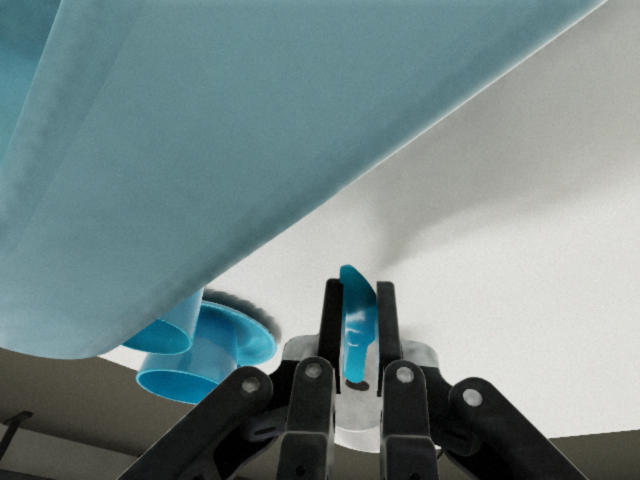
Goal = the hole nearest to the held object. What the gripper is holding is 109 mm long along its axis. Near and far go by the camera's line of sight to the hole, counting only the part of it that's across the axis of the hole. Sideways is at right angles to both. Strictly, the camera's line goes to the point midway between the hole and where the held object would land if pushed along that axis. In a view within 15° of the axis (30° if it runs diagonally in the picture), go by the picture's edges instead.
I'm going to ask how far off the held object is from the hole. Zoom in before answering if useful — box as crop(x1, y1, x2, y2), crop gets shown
crop(310, 330, 410, 430)
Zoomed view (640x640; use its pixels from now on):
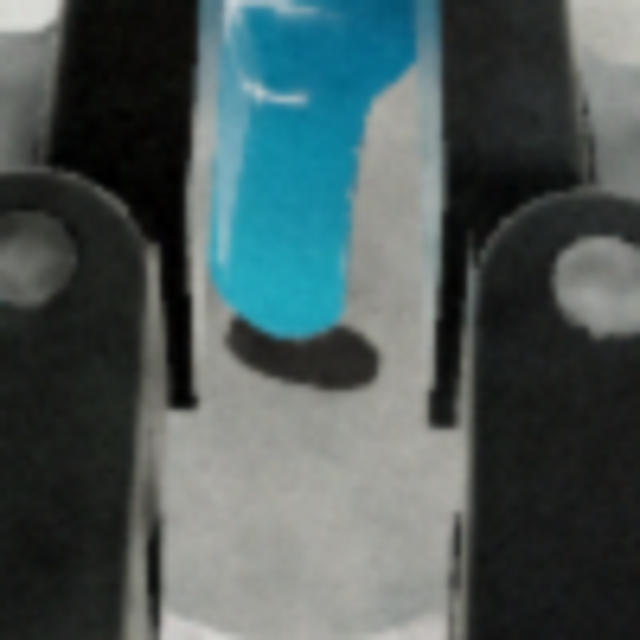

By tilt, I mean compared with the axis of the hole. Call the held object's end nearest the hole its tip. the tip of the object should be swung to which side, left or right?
right

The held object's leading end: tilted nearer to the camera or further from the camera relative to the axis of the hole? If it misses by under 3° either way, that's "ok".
Further

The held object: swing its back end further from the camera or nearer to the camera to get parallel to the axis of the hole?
Further

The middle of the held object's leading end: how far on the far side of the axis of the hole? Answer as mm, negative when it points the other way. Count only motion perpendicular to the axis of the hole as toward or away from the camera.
-3.0

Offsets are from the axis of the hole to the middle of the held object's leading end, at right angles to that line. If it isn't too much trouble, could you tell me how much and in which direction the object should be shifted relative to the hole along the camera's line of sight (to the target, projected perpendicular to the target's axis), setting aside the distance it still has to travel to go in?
3.0 mm away from the camera
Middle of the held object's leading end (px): (275, 323)
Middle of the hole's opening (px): (302, 349)
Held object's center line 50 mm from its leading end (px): (290, 73)
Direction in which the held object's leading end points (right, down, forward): [0.04, 0.63, 0.78]
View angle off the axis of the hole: 22°
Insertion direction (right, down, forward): [0.23, 0.63, 0.74]
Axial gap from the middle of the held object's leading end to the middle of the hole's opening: 14.8 mm
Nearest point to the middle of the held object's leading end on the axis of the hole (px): (274, 287)
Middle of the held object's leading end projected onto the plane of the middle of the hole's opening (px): (303, 384)
